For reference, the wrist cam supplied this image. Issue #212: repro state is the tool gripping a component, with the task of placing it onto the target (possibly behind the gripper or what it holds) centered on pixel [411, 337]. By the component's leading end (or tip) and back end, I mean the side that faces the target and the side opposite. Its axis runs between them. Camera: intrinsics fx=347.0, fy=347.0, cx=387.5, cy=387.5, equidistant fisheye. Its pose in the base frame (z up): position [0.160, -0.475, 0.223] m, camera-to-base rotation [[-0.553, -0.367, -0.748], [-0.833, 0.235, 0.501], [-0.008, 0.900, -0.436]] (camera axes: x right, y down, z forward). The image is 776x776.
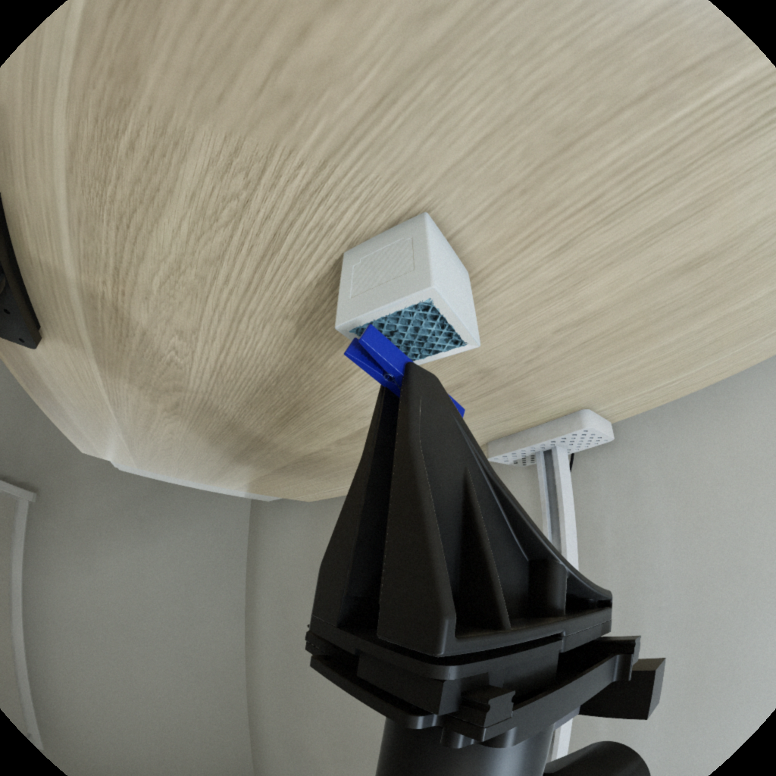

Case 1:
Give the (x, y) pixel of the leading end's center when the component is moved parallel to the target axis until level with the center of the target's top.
[411, 337]
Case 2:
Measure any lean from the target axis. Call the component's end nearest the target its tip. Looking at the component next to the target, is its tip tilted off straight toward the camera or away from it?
Its tip is tilted off away from the camera.
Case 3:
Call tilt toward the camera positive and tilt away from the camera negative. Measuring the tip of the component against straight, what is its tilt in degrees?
-16.3°
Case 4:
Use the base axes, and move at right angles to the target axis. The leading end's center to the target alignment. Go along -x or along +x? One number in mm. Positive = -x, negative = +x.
0
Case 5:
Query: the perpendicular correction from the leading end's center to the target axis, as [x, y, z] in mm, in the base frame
[0.3, 0.1, 0.0]
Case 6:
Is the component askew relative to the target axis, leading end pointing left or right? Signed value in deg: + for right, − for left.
18.4
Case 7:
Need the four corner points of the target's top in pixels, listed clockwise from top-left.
[332, 327], [435, 284], [482, 346], [394, 373]
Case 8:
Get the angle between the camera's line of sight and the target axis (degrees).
55.8
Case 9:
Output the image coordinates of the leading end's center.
[412, 373]
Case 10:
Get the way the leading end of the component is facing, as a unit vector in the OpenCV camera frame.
[0.34, -0.71, 0.61]
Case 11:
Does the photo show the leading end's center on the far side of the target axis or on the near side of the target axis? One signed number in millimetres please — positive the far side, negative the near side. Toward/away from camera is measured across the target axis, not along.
0
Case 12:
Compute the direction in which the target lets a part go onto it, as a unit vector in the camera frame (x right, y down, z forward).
[0.01, -0.90, 0.44]
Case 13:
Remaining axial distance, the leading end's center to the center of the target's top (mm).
15 mm
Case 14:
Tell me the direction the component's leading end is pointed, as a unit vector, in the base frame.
[-0.39, -0.15, -0.91]
